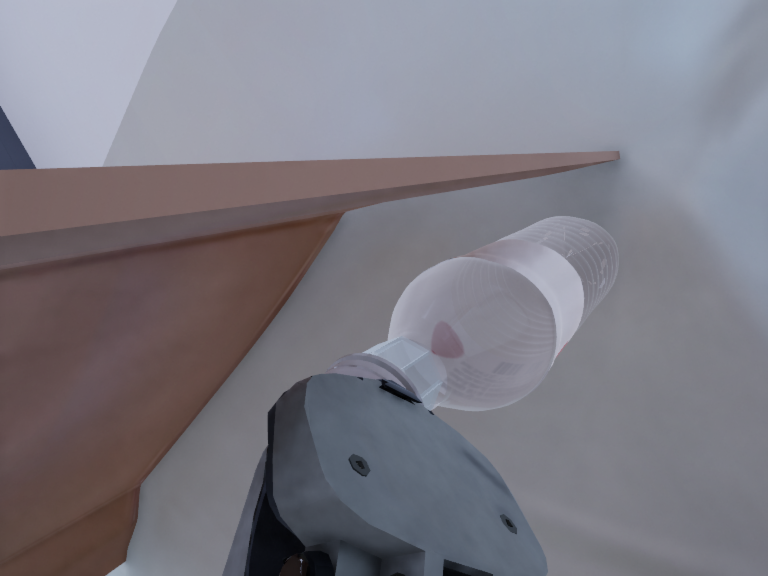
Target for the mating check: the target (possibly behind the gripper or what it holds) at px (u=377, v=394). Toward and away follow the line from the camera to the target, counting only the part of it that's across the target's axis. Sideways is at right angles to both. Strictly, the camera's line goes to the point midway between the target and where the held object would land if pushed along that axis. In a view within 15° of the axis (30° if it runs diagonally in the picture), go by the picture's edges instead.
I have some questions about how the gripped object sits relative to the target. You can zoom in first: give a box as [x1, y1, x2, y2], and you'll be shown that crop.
[300, 350, 460, 510]
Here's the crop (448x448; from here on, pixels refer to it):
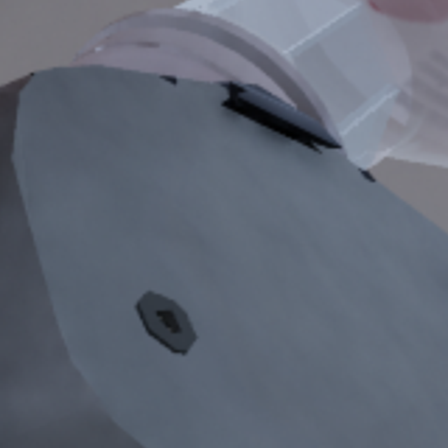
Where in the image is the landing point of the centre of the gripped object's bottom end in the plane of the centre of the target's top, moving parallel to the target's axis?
[239, 130]
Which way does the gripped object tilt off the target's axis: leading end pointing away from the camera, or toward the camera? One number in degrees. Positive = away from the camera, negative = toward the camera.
1.0
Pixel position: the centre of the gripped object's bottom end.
[201, 157]
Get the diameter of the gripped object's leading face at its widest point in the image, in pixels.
328
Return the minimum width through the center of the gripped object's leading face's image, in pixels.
243
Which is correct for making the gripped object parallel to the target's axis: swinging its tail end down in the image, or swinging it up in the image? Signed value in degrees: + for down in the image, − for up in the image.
-7.6
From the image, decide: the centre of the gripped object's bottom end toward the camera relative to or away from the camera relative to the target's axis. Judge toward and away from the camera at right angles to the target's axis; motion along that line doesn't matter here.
Toward
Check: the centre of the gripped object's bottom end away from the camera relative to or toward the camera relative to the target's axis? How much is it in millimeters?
2 mm toward
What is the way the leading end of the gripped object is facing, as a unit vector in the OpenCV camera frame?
[0.45, -0.30, 0.84]
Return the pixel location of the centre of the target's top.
[217, 124]
